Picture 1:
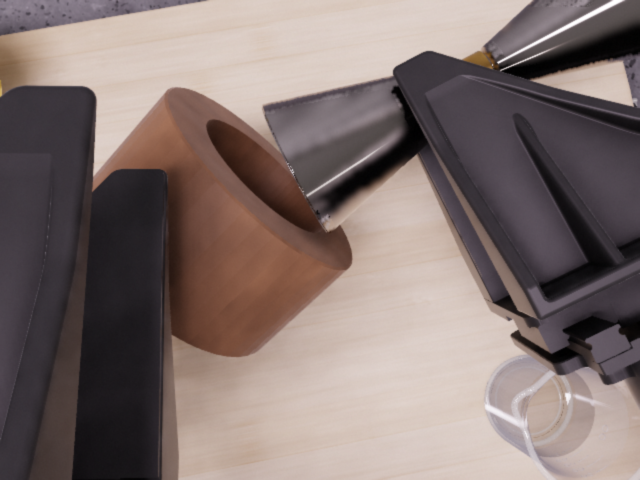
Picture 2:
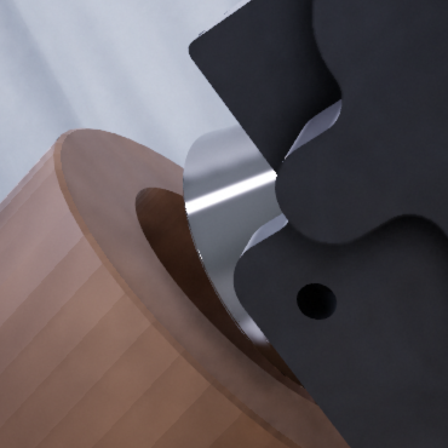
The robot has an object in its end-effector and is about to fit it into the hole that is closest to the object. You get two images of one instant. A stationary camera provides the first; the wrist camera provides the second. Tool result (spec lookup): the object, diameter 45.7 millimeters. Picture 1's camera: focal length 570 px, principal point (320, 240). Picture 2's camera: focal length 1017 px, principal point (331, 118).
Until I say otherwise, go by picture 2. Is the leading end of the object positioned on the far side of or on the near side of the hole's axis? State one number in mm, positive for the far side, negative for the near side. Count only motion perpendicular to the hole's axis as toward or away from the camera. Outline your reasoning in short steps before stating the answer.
Picture 2: leading end at (280, 259), hole at (255, 295)
Picture 1: leading end at (295, 170), hole at (267, 175)
Let g be the gap along the axis, d the offset away from picture 2's camera, and s the offset to the right in picture 2
s ≈ -1.1 mm
In picture 2 it looks 6.5 mm out along the axis: 0.96 g + 0.27 d = 6.5
In picture 1 it looks 5.3 mm across the axis (right is positive): -0.91 d + 0.41 s = 5.3
Solving: g = 8.5 mm, d = -6.3 mm
Answer: -6.3
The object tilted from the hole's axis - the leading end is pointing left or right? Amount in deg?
14° left
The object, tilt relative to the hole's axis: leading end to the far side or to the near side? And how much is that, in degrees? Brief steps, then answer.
If it were straight, the object would be seen about 77° from end-on
It's seen about 64° from end-on
Its back end leans 77 - 64 = 13° to the near side, so its leading end points to the far side
Answer: 13° to the far side
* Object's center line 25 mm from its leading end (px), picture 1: (365, 133)
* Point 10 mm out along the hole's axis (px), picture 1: (288, 153)
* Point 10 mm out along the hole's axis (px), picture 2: (297, 251)
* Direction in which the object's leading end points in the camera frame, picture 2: [-0.79, 0.51, 0.33]
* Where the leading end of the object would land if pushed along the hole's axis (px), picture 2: (243, 298)
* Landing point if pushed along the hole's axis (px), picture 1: (277, 189)
